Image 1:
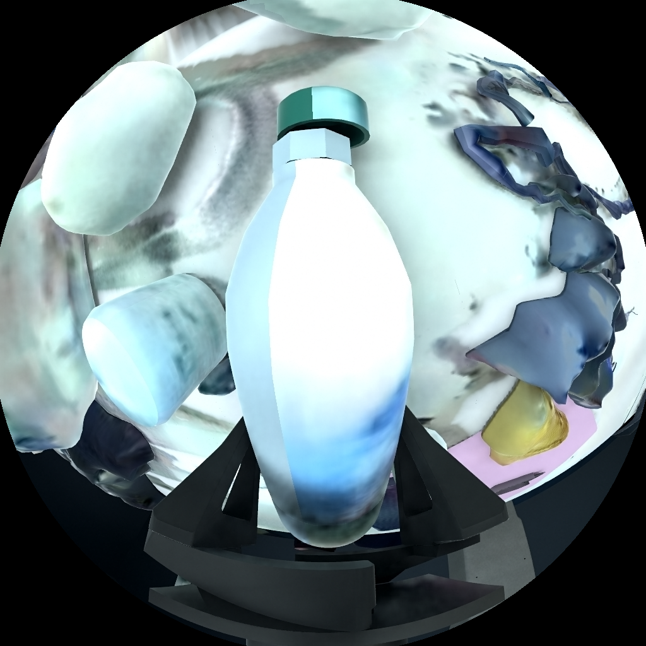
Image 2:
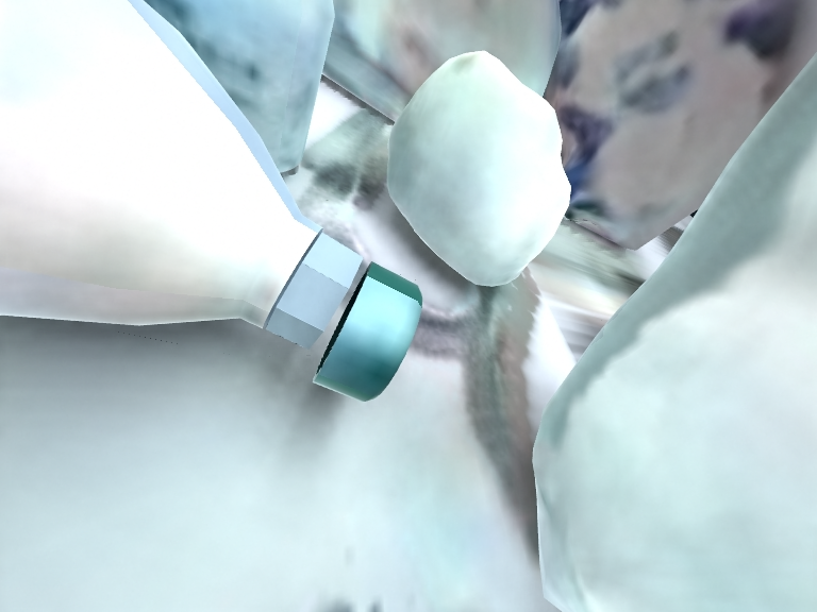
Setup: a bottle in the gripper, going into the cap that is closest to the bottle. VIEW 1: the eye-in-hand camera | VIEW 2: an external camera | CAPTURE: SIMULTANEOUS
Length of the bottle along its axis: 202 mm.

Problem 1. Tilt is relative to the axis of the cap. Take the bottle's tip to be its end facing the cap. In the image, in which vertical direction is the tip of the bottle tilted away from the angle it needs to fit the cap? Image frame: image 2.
Down
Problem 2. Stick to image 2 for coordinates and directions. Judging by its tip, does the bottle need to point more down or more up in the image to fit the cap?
up
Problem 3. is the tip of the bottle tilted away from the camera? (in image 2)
yes
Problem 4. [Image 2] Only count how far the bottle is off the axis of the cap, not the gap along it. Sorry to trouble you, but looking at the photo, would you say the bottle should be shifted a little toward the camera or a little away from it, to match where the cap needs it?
toward
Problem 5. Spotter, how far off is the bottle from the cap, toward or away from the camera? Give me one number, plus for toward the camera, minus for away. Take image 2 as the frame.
-1.9 mm
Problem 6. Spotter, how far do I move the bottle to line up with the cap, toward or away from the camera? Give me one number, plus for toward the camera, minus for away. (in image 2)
+1.9 mm
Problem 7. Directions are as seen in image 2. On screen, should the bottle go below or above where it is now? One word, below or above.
below
